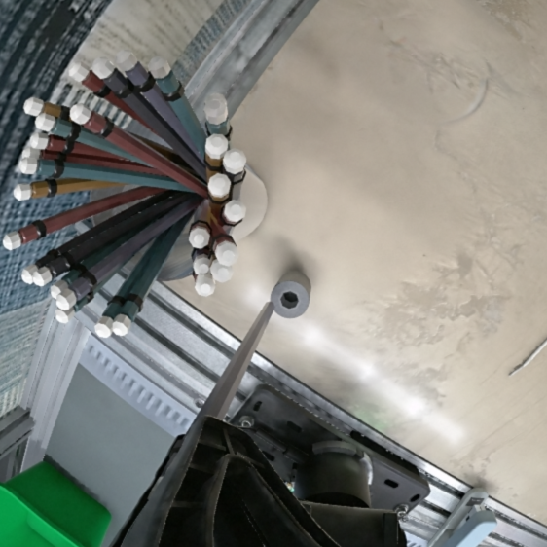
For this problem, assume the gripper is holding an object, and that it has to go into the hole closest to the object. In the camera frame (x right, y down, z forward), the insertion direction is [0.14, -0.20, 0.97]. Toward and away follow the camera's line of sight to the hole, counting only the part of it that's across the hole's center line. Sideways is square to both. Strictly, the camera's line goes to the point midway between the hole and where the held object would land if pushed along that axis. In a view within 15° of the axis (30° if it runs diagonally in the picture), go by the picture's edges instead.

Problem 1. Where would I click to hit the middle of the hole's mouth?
(289, 300)
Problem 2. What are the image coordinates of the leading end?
(269, 306)
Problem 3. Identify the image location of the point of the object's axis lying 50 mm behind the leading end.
(258, 327)
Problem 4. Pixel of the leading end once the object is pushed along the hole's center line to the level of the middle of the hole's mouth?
(273, 300)
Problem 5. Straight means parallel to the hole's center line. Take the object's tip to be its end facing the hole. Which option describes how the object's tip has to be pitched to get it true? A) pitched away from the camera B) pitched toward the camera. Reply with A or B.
B
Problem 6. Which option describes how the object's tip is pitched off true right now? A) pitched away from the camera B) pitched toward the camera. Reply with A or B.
A
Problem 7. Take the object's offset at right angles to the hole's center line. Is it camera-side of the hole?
No.
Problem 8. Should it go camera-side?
Yes.
